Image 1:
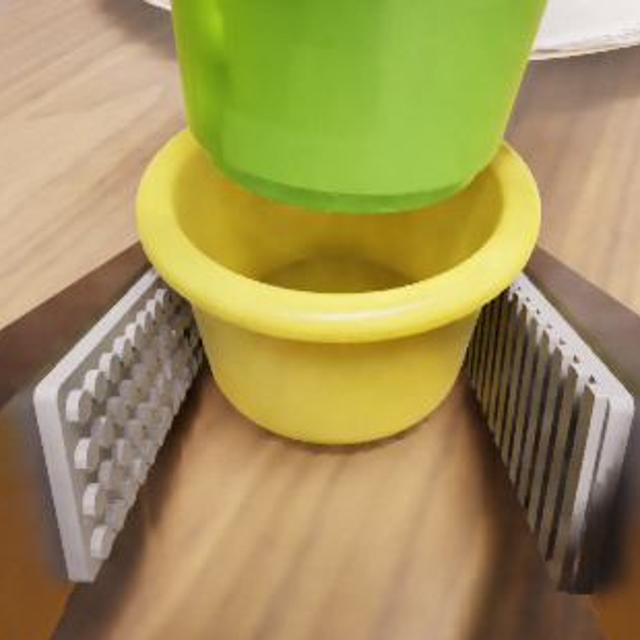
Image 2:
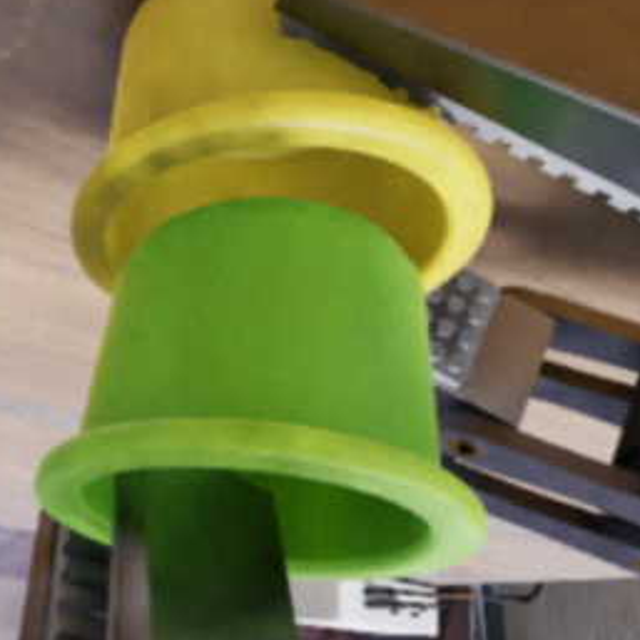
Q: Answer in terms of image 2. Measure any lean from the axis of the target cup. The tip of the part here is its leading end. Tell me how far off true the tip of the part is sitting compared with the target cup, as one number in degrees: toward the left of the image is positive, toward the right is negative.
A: -4.1°
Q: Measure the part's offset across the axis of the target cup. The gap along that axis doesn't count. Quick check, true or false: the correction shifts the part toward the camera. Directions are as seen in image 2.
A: False
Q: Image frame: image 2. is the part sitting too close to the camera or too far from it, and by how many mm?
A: too close to the camera, 0.6 mm
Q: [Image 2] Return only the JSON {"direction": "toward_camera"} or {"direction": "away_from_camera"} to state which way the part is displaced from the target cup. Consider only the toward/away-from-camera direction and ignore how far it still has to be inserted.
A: {"direction": "toward_camera"}
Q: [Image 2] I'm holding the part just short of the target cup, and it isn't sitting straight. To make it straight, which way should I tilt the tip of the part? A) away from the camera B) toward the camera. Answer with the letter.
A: B
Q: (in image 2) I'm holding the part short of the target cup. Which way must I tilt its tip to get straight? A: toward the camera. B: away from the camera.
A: A
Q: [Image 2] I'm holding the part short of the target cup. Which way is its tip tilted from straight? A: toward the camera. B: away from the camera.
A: B
